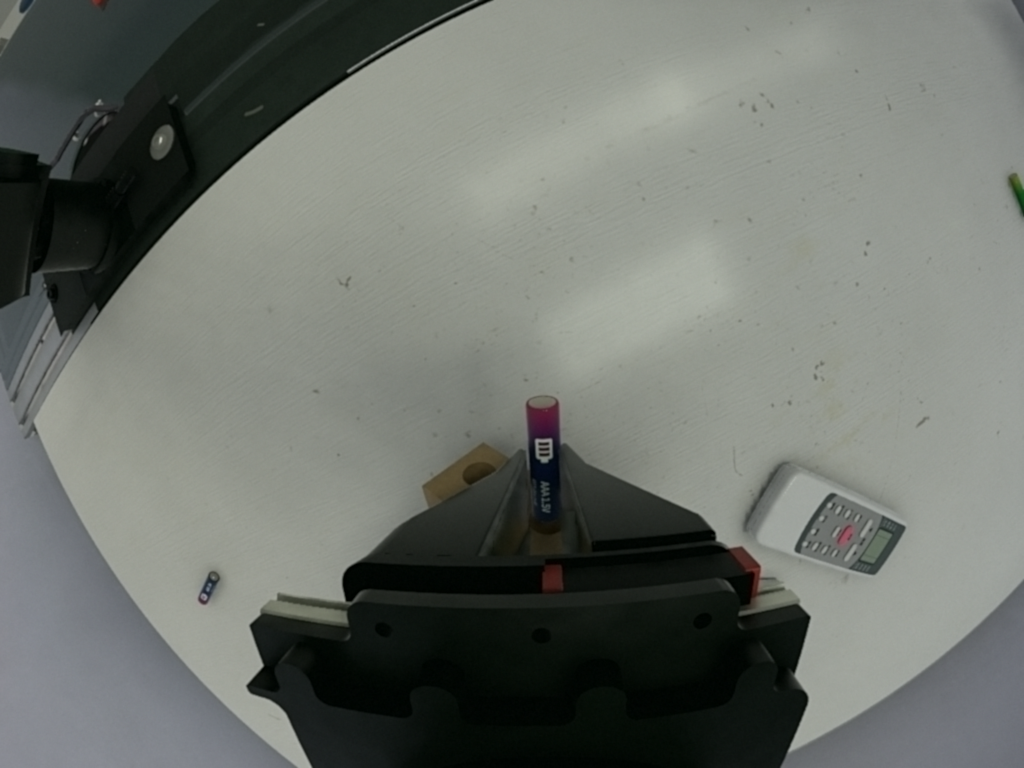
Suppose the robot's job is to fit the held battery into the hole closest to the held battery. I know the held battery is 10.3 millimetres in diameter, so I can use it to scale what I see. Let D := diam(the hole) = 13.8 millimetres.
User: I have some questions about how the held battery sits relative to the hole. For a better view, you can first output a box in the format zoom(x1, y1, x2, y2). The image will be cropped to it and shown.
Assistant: zoom(480, 420, 640, 580)
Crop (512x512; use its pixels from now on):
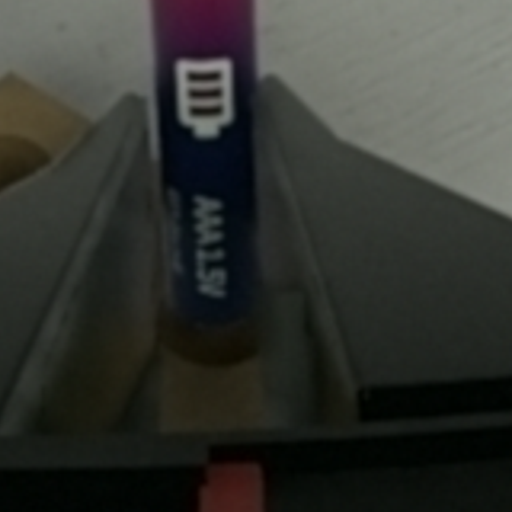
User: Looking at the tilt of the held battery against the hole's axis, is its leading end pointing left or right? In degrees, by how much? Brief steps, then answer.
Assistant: Leading end at (216, 307)
30 mm back along its center line: (205, 74)
If it were straight, that would be at (210, 108)
The difference has a component of 3.9 px left
At about 10.49 px/mm, that's 3.9 / 10.49 = 0.4 mm
Its rear end leans asin(0.4 / 30) = 1° that way, so its leading end points right
Final answer: right, 1°
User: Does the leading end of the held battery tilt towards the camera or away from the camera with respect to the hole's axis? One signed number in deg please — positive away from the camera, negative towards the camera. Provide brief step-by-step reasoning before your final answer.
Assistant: Leading end at (216, 307)
30 mm back along its center line: (205, 74)
If it were straight, that would be at (210, 108)
The difference has a component of 38.1 px away from the camera
At about 7.11 px/mm, that's 38.1 / 7.11 = 5.4 mm
Its rear end leans asin(5.4 / 30) = 10° that way, so its leading end points towards the camera
Final answer: -10
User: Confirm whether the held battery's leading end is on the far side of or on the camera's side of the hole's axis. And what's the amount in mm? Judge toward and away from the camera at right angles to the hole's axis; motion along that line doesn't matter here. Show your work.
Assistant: Leading end at (216, 307), hole at (217, 318)
Gap along the axis ≈ 4.1 mm
Pushed straight in, it lands at (217, 330)
Its miss has a component of 12.1 px towards the camera
Scale that way ≈ 7.03 px/mm
Offset = 12.1 / 7.03 = 1.7 mm
Final answer: camera's side, 1.7 mm
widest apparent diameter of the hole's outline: 124 px
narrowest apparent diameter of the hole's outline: 96 px
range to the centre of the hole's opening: 16.0 cm
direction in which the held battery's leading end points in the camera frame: [0.08, 0.91, 0.41]
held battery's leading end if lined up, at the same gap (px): (216, 295)
